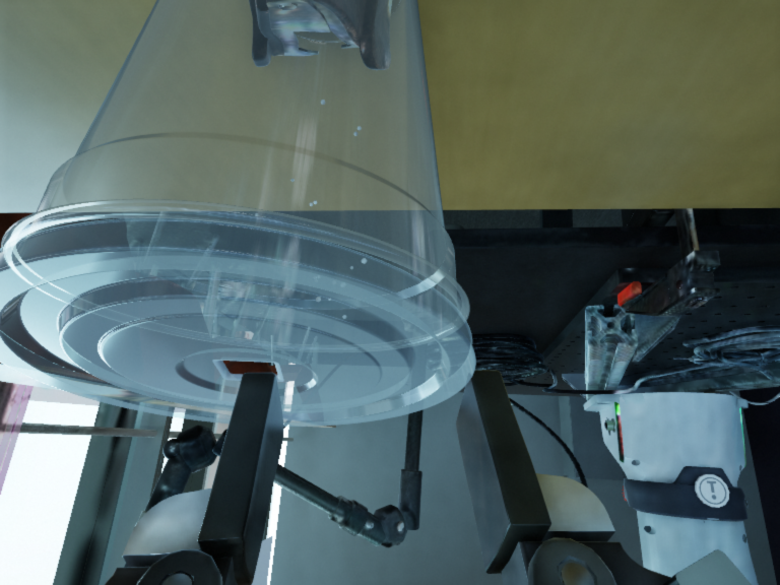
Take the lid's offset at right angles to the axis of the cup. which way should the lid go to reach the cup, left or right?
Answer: right
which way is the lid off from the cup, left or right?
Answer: left
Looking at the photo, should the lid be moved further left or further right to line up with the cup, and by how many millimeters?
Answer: Further right, 1 mm
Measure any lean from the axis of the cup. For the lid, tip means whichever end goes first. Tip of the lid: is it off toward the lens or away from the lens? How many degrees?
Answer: Away from the lens, 11°
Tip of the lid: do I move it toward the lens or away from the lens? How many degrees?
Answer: Toward the lens, 11°
